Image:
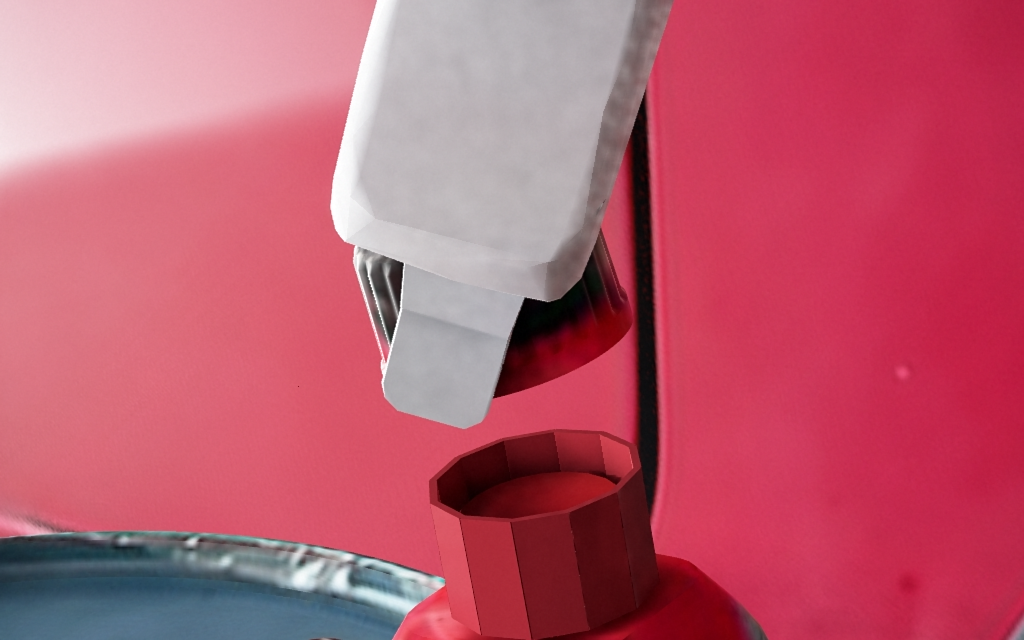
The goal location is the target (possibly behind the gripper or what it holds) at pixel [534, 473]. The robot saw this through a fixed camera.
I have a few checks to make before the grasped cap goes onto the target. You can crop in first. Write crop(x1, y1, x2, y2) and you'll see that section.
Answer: crop(310, 210, 720, 620)
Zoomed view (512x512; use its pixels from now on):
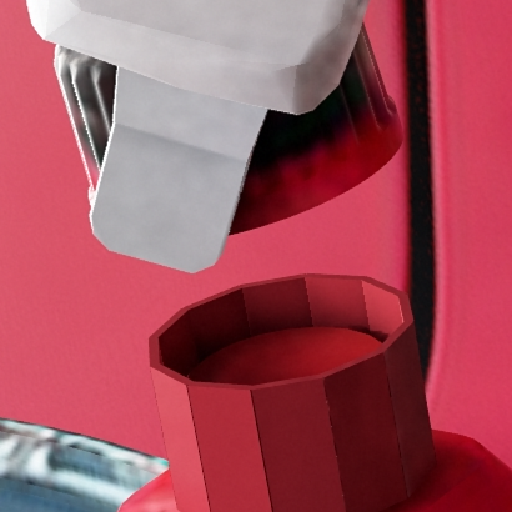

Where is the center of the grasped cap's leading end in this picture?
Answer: (249, 175)

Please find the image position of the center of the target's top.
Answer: (279, 329)

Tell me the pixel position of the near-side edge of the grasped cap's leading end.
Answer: (258, 227)

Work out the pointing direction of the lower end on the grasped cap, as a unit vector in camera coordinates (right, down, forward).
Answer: [0.28, 0.91, 0.30]

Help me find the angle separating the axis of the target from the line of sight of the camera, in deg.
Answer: 67°

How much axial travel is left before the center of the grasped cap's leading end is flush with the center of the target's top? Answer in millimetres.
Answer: 23.1 mm

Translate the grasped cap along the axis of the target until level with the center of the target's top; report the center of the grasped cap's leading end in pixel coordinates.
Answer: (276, 325)

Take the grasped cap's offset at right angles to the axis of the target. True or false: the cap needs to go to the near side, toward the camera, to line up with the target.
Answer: True

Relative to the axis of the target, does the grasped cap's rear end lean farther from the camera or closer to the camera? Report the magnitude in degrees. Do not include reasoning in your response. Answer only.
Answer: farther, 2°

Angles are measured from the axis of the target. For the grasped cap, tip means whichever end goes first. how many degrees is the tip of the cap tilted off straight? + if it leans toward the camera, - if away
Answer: +2°

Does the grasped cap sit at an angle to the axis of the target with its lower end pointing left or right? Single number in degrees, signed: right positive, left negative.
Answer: 7

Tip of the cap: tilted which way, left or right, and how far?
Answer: 7° to the right
